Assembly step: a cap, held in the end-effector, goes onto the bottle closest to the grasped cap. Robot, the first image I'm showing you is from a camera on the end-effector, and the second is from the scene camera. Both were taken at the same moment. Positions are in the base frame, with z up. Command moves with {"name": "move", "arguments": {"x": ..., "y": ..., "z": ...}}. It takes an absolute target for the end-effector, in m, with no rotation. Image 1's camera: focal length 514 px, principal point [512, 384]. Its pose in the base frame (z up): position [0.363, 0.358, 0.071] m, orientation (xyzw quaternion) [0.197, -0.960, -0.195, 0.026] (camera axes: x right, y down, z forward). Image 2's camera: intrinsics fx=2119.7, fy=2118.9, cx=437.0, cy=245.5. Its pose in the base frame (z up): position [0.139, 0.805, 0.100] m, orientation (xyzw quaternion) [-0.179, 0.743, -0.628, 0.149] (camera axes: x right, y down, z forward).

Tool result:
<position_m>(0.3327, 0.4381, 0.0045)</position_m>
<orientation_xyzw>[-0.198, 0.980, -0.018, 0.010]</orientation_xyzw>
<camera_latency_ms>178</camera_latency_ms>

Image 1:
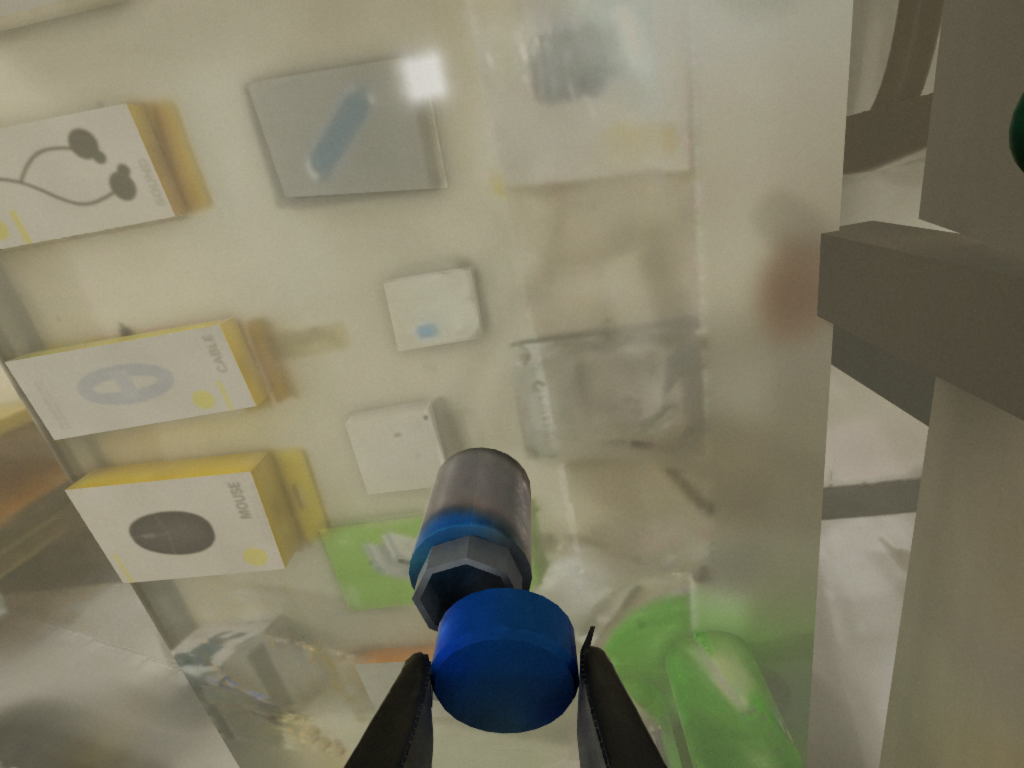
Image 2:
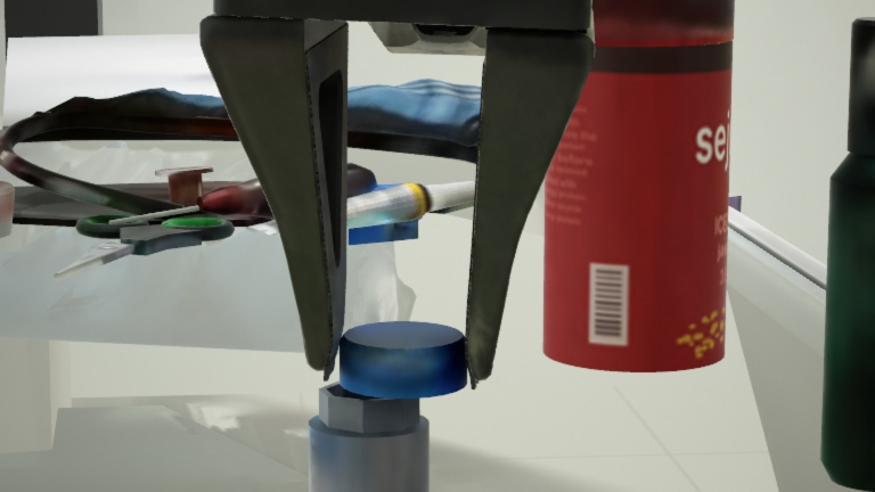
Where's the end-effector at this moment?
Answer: (0.3327, 0.4381, 0.0045)
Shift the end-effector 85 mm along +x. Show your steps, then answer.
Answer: Now at (0.3327, 0.4381, 0.0045)
Move by (0.0850, 0.0000, 0.0000)
x: 0.3327 + 0.0850 = 0.4177
y: 0.4381 + 0.0000 = 0.4381
z: 0.0045 + 0.0000 = 0.0045
Answer: {"name": "move", "arguments": {"x": 0.4177, "y": 0.4381, "z": 0.0045}}
